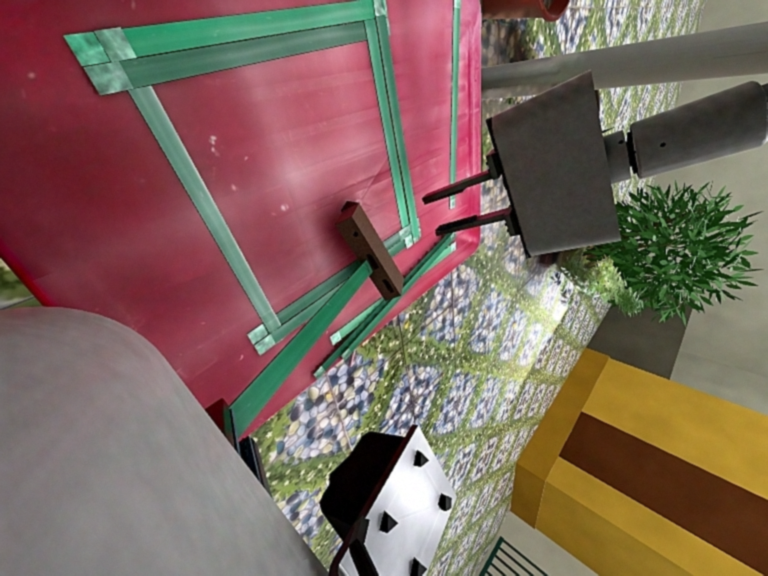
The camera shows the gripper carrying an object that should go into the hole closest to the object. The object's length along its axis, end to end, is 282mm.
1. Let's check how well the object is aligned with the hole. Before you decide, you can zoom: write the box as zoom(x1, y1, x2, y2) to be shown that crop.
zoom(310, 230, 410, 330)
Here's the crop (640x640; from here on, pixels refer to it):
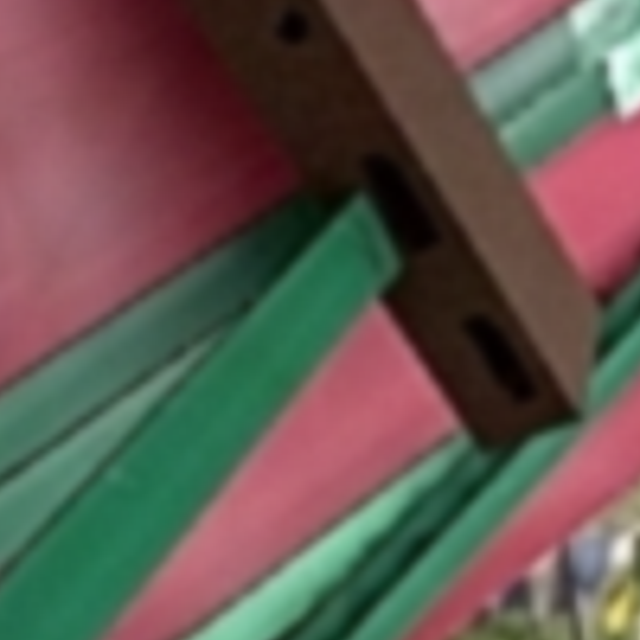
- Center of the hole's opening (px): (401, 200)
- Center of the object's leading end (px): (380, 229)
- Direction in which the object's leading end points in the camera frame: [0.26, -0.40, 0.88]
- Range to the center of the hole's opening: 36.9 cm
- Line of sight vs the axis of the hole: 34°
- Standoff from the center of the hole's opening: 2.1 mm
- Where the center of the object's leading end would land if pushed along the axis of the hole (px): (383, 222)
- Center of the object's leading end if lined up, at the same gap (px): (399, 207)
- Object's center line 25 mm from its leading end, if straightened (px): (354, 310)
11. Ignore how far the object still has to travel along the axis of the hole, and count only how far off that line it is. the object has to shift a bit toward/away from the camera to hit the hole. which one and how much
toward, 5.6 mm
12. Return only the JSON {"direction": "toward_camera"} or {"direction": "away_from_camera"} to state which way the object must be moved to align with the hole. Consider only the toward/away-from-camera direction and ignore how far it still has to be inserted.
{"direction": "toward_camera"}
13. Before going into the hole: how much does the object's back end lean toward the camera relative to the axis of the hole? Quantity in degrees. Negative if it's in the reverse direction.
10
